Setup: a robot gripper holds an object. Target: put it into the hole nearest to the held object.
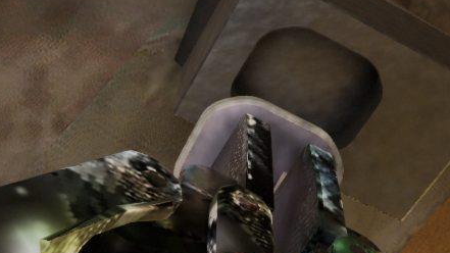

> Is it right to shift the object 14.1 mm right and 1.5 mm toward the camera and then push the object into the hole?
No. Tilt the object's tail end 7° left and 12° away from the camera, pivoting on its leading end. Then make that move, and guide it straight in.
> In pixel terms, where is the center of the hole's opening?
[306, 93]
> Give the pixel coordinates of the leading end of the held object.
[258, 170]
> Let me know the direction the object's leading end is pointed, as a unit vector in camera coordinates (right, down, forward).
[-0.11, -0.33, 0.94]
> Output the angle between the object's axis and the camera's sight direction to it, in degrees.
22
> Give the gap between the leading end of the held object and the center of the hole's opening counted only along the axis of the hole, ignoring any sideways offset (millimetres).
38.4
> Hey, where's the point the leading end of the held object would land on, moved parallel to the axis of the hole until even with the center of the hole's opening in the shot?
[259, 99]
